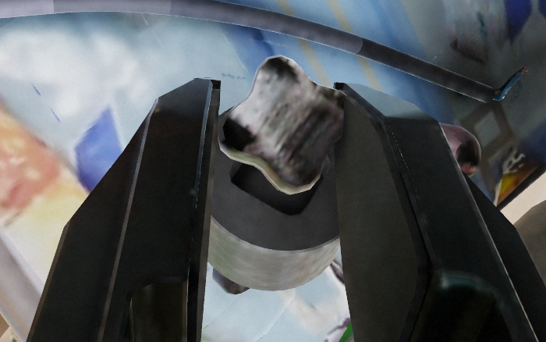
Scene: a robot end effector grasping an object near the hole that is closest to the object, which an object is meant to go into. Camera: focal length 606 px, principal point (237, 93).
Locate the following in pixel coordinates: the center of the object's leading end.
(281, 131)

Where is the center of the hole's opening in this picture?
(280, 167)

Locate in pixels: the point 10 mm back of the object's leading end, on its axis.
(287, 122)

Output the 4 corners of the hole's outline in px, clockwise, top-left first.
(265, 119), (335, 158), (297, 222), (222, 178)

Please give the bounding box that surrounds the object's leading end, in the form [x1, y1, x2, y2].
[209, 61, 351, 203]

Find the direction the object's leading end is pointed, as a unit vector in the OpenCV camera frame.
[-0.03, 0.20, 0.98]

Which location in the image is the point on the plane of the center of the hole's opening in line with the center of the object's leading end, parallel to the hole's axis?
(262, 203)

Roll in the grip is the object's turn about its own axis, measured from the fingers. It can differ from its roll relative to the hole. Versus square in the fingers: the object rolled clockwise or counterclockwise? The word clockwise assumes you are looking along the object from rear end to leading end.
clockwise

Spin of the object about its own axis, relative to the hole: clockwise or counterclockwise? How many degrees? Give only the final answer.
clockwise, 1°

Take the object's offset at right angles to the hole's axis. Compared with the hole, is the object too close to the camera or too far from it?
Too close

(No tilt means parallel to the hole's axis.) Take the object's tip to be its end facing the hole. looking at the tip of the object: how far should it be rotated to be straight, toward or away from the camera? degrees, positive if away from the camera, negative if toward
-25°

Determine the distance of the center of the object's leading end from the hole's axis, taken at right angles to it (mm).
10.1 mm
